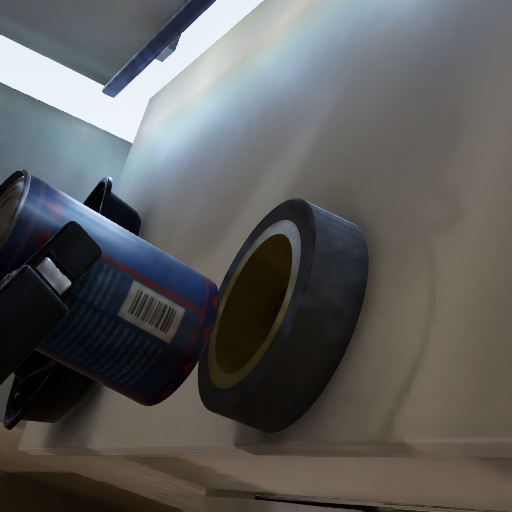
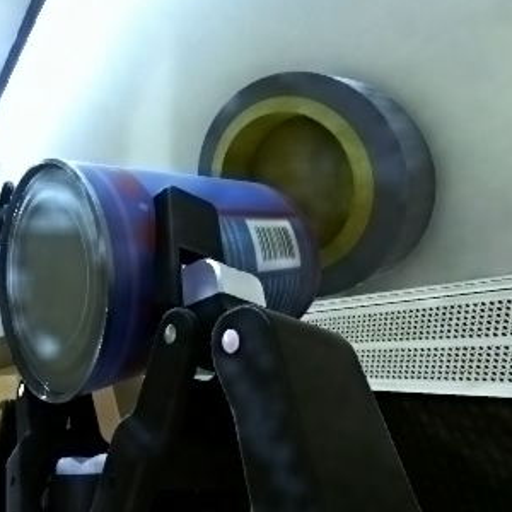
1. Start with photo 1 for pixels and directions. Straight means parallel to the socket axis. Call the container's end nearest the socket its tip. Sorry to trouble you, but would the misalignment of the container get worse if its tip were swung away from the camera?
Yes
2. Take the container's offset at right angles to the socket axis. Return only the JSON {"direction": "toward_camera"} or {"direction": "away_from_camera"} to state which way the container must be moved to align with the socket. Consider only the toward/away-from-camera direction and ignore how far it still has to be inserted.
{"direction": "toward_camera"}
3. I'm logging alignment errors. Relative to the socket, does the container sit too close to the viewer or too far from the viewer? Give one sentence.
It sits too far from the viewer.
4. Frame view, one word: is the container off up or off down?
down
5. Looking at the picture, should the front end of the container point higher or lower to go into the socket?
higher
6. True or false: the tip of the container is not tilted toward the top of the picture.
True
